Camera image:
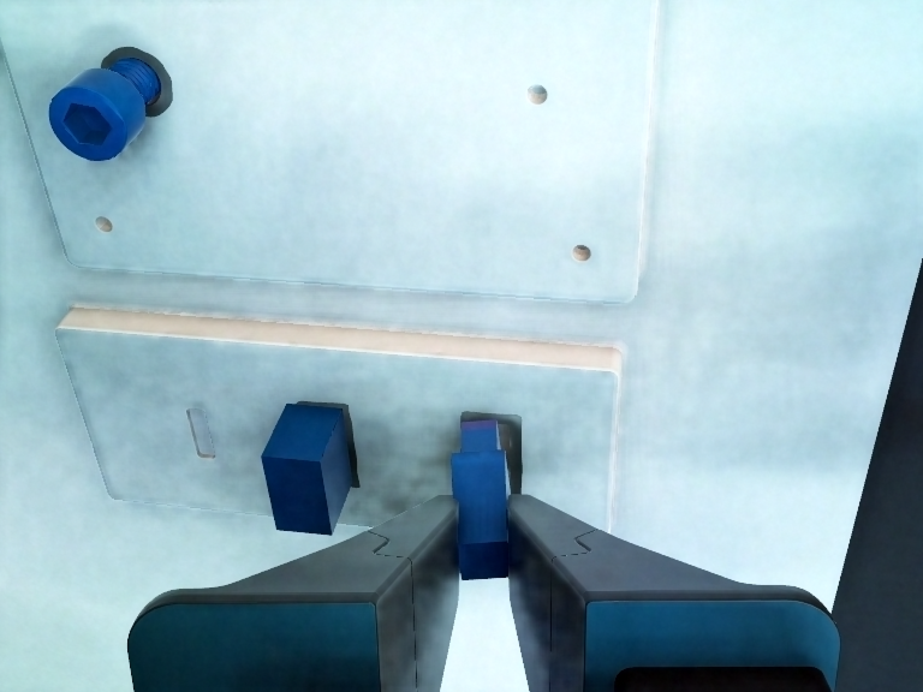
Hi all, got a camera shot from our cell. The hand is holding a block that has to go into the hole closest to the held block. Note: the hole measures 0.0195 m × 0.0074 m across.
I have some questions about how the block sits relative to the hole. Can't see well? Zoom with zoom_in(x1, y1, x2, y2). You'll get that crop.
zoom_in(340, 280, 650, 590)
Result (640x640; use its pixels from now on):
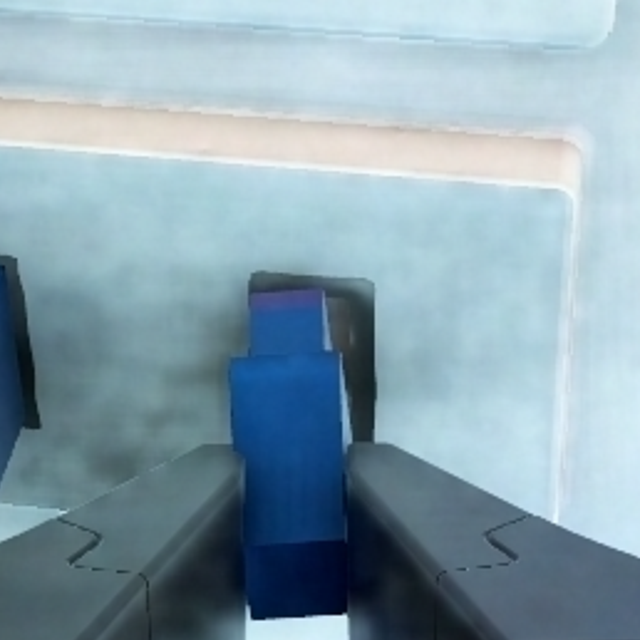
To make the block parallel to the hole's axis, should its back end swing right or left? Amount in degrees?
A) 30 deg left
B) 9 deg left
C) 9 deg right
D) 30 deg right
B
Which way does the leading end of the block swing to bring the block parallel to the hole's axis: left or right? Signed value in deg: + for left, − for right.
-9
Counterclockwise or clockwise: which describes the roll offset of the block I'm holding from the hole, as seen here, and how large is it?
Counterclockwise, 4°.
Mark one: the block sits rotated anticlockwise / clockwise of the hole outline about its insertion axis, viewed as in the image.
anticlockwise
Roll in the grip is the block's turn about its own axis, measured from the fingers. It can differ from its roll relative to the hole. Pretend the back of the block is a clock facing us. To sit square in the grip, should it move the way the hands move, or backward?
It should move the way the hands move, 6°.
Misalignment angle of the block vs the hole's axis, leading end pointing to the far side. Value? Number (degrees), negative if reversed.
0
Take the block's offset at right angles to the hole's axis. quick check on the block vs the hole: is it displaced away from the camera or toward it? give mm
toward the camera, 10.0 mm
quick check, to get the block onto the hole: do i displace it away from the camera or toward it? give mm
away from the camera, 10.0 mm
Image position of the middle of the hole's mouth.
(314, 369)
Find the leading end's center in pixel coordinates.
(297, 362)
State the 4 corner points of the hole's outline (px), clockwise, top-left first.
(274, 292), (349, 298), (352, 442), (280, 435)
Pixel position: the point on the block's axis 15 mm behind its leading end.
(297, 482)
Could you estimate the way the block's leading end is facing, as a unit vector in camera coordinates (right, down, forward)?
[0.02, -0.63, 0.78]
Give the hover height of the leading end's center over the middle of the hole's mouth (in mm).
10.2
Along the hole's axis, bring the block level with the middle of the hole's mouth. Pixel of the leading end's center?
(314, 292)
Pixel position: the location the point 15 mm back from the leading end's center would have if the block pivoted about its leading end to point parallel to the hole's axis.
(270, 477)
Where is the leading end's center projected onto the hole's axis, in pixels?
(297, 440)
